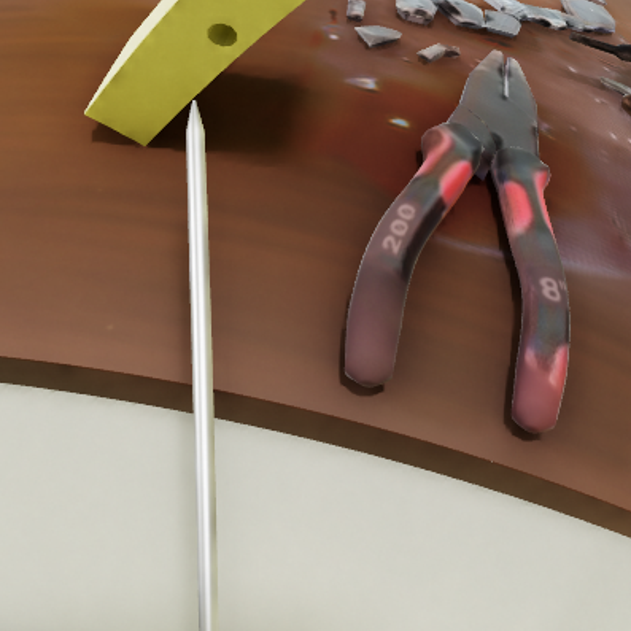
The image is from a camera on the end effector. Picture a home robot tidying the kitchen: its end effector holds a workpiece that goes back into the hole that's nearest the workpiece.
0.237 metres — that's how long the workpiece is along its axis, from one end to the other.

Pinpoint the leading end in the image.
x=194, y=100
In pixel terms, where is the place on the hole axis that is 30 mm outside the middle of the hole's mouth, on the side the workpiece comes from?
x=193, y=92
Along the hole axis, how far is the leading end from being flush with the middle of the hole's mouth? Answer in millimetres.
31 mm
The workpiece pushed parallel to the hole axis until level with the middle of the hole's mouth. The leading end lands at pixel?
x=224, y=39
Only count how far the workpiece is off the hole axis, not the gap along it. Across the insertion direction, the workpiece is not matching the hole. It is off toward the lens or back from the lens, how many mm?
Back from the lens, 1 mm.
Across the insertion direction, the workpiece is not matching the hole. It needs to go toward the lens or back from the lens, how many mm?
Toward the lens, 1 mm.
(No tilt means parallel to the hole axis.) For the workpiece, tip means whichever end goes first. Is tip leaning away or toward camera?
toward
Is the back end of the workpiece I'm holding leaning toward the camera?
No.
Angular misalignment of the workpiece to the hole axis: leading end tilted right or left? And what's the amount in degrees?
Left, 19°
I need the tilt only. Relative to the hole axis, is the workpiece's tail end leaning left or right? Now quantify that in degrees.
Right, 19°
